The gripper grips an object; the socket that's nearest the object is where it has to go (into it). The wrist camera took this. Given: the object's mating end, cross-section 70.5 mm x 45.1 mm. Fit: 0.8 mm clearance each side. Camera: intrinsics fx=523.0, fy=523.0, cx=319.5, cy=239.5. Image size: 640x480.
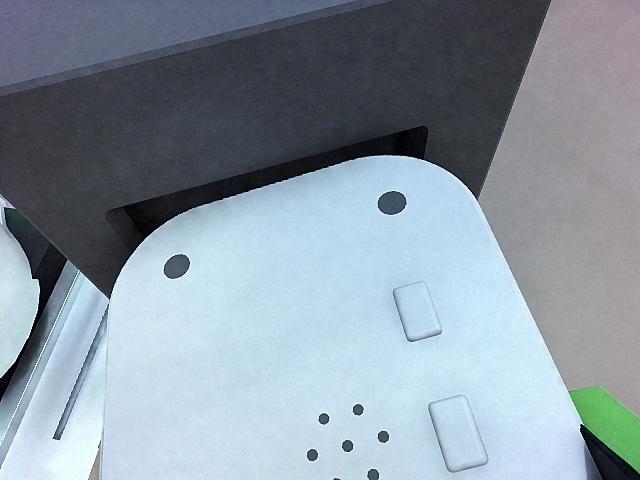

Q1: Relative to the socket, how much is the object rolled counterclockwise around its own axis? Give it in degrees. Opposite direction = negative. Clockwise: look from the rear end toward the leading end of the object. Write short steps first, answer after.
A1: Across its leading end, its midline runs from (207, 263) to (395, 208)
Matched to the socket, that would run from (202, 255) to (395, 217)
So it's rolled about 9° counterclockwise
Final answer: 9
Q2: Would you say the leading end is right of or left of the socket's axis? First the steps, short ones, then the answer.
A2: Leading end at (299, 236), socket at (283, 223)
Gap along the axis ≈ 4.8 mm
Pushed straight in, it lands at (294, 220)
Its miss has a component of 12.0 px right
Scale that way ≈ 4.0 px/mm
Offset = 12.0 / 4.0 = 3.0 mm
Final answer: right
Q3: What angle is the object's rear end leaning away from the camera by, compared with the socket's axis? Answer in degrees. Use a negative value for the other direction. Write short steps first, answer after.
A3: If it were straight, the object would be seen about 60° from end-on
It's seen about 54° from end-on
Its rear end leans 60 - 54 = 6° towards the camera, so its leading end points away from the camera
Final answer: -6
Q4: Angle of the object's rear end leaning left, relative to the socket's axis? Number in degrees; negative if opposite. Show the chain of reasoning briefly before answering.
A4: Leading end at (299, 236)
50 mm back along its center line: (342, 444)
If it were straight, that would be at (365, 442)
The difference has a component of 22.7 px left
At about 5.13 px/mm, that's 22.7 / 5.13 = 4.4 mm
Its rear end leans asin(4.4 / 50) = 5° that way, so its leading end points right
Final answer: 5
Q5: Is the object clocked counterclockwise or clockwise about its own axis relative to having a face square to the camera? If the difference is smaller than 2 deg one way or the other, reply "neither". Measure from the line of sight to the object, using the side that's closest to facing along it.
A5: counterclockwise
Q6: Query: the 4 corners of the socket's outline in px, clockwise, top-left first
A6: (100, 212), (430, 123), (410, 232), (169, 301)
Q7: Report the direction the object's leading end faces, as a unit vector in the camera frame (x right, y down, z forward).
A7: [-0.19, -0.80, 0.57]
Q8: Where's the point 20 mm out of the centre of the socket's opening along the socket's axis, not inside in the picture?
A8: (304, 294)
